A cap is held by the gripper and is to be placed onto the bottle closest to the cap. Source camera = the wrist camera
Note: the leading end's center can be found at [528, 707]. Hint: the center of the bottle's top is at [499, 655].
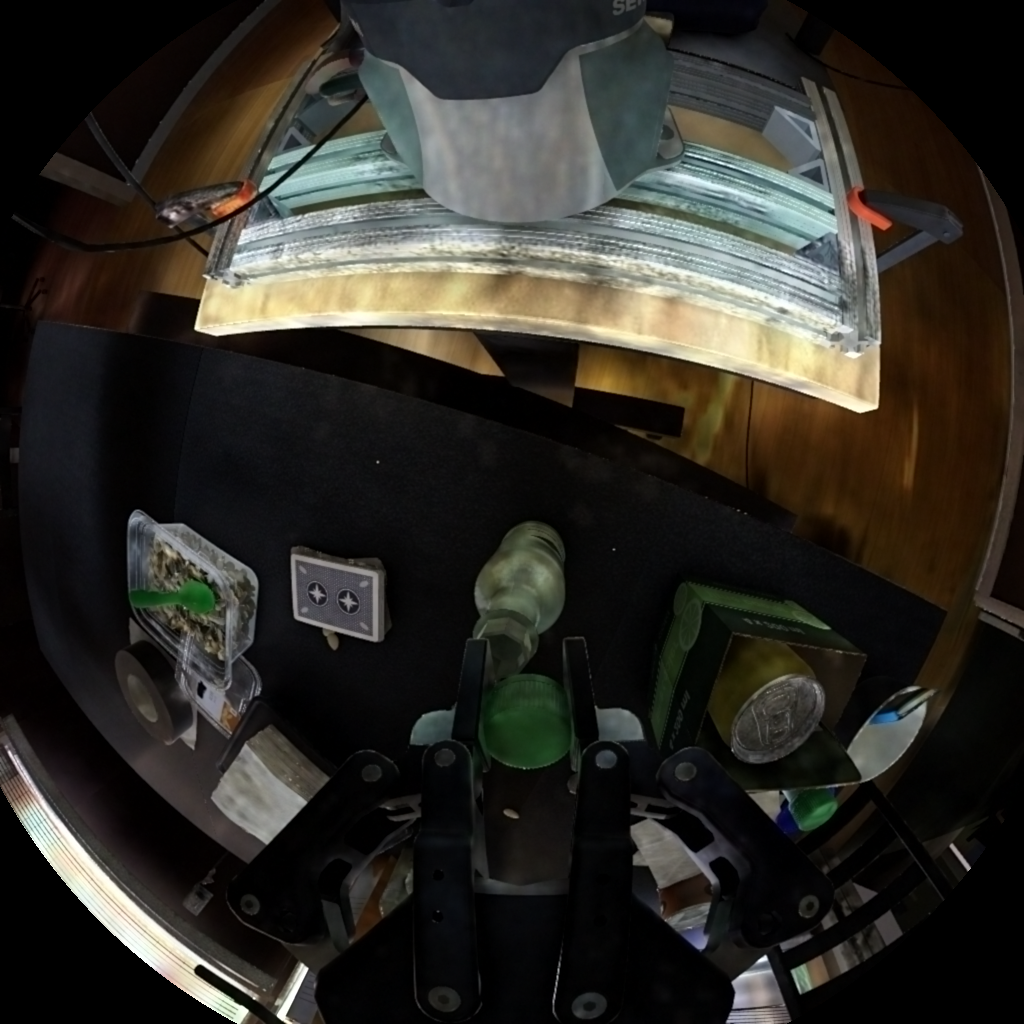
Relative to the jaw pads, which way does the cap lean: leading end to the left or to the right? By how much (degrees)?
Right, 1 degree
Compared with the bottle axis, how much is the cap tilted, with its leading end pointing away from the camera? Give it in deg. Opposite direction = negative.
-1
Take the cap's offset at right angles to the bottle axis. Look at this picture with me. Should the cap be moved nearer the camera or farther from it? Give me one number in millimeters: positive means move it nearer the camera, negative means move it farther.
+2.1 mm
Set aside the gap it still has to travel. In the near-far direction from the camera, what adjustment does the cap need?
Move it nearer the camera.
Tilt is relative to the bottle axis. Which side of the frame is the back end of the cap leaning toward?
Right
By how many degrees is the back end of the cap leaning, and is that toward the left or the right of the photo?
4°, toward the right.
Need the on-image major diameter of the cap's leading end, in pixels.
84 px
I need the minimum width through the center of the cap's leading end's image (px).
63 px
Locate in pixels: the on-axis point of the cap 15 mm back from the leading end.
[527, 738]
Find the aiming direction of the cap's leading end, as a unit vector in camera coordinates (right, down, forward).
[0.06, -0.18, 0.98]
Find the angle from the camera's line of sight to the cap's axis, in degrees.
38 degrees
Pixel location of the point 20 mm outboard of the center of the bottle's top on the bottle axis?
[490, 684]
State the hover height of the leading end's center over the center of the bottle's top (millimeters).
25.0 mm
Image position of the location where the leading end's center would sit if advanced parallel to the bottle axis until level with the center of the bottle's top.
[534, 668]
